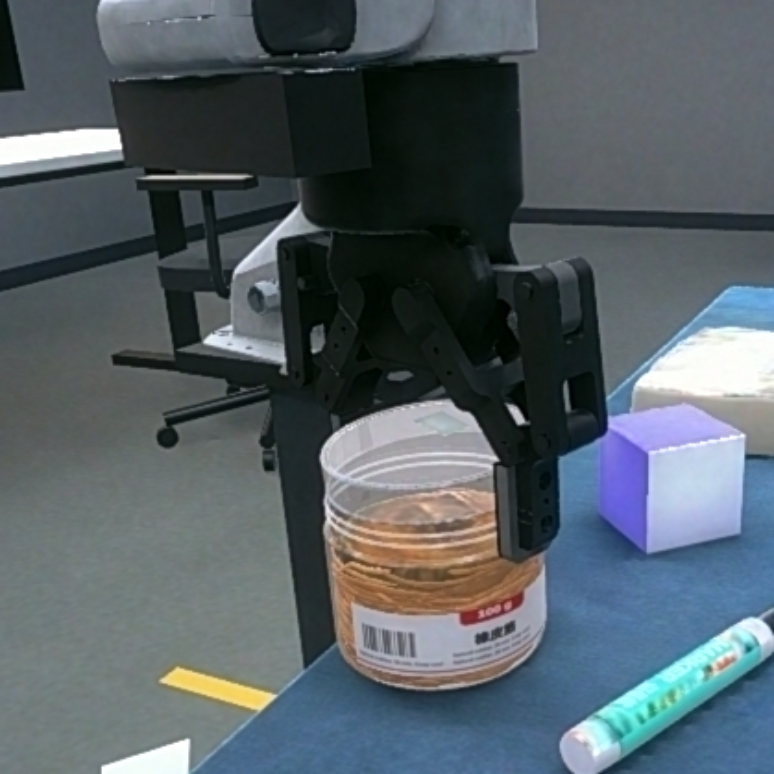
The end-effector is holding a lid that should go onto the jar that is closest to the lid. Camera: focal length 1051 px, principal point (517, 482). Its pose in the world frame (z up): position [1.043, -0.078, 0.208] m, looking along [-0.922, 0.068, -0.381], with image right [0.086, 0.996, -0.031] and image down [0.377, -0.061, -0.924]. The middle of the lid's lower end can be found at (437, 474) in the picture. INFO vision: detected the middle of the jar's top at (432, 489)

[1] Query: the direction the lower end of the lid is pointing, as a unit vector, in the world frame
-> [-0.04, 0.06, -1.00]
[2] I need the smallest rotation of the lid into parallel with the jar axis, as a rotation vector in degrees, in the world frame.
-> [-4, -2, 0]
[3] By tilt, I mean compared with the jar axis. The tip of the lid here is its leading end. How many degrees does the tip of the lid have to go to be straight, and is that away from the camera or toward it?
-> 2°, toward the camera
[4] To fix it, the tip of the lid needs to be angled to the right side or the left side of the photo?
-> It needs to be angled to the left side.
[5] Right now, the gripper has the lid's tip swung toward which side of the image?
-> Right
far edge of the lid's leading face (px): (434, 433)
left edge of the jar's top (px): (323, 496)
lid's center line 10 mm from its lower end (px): (433, 450)
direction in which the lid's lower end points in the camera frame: [0.09, 0.90, 0.42]
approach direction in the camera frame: [0.03, 0.92, 0.38]
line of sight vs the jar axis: 67 deg
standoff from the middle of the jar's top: 0.005 m
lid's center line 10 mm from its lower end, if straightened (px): (435, 449)
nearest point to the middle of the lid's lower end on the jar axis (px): (431, 477)
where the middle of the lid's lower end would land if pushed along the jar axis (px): (438, 486)
